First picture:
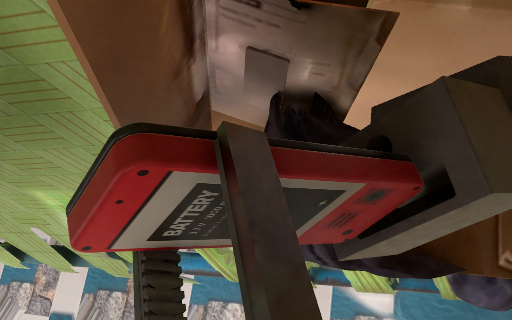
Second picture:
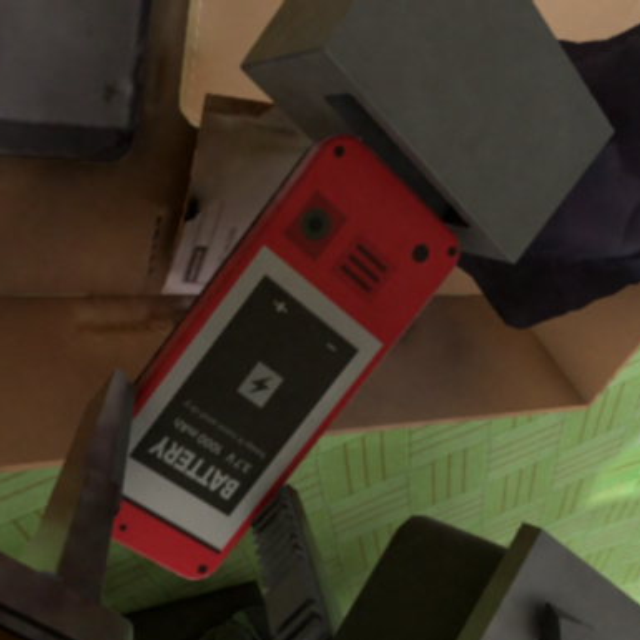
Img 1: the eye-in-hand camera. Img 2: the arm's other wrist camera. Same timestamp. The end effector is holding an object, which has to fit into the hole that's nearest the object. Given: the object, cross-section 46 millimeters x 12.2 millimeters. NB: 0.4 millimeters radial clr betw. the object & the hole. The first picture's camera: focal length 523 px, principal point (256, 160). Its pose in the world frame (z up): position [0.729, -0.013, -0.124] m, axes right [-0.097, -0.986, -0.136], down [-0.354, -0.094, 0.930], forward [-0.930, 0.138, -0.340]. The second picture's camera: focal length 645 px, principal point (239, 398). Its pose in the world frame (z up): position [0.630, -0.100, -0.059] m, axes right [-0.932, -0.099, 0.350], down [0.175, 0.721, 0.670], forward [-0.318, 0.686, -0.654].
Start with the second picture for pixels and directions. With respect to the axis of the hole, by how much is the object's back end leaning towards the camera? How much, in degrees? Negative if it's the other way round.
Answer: -1
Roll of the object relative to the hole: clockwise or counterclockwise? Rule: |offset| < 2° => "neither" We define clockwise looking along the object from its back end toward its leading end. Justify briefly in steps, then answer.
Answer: Across its leading end, its midline runs from (341, 130) to (451, 239)
Matched to the hole, that would run from (346, 130) to (445, 238)
So it's rolled about 8° counterclockwise
Answer: Counterclockwise
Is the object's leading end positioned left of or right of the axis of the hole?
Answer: Right
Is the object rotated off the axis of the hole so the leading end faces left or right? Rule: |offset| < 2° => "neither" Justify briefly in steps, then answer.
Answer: Leading end at (399, 187)
50 mm back along its center line: (274, 351)
If it were straight, that would be at (278, 354)
The difference has a component of 4.9 px left
At about 3.98 px/mm, that's 4.9 / 3.98 = 1.2 mm
Its back end leans asin(1.2 / 50) = 1° that way, so its leading end points right
Answer: neither
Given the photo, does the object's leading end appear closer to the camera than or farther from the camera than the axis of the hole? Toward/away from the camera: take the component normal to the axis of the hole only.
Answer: Farther
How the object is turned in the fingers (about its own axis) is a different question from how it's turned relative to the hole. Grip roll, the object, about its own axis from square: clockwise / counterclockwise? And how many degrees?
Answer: 3° clockwise
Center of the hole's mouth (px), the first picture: (397, 203)
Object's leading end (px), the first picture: (380, 201)
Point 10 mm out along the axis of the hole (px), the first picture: (380, 204)
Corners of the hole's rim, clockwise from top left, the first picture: (349, 210), (442, 161), (456, 195), (358, 240)
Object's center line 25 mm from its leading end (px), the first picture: (334, 200)
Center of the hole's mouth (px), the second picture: (399, 164)
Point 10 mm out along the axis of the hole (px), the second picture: (373, 200)
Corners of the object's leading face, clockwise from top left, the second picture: (331, 132), (351, 128), (465, 241), (439, 237)
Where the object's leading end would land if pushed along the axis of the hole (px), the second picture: (405, 178)
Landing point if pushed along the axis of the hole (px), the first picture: (384, 201)
